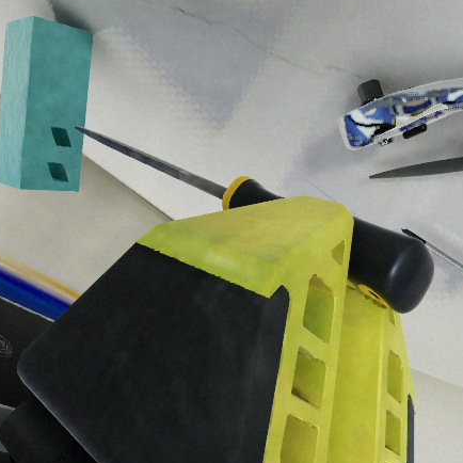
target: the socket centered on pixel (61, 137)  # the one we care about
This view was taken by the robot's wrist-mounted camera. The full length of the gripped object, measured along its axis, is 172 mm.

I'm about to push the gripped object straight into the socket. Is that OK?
Not yet. Tilt the gripped object's tail end 9° up in the image, pivoting on its leading end. Move the gripped object 5.5 mm down in the image and 4.8 mm farther from the camera. Then guide it straight in.
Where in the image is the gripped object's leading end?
[75, 126]
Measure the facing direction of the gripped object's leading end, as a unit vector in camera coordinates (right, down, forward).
[-0.67, -0.30, 0.68]
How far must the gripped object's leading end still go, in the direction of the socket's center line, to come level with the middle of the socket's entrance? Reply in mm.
24.6 mm
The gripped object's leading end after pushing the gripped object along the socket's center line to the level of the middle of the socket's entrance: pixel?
[52, 124]
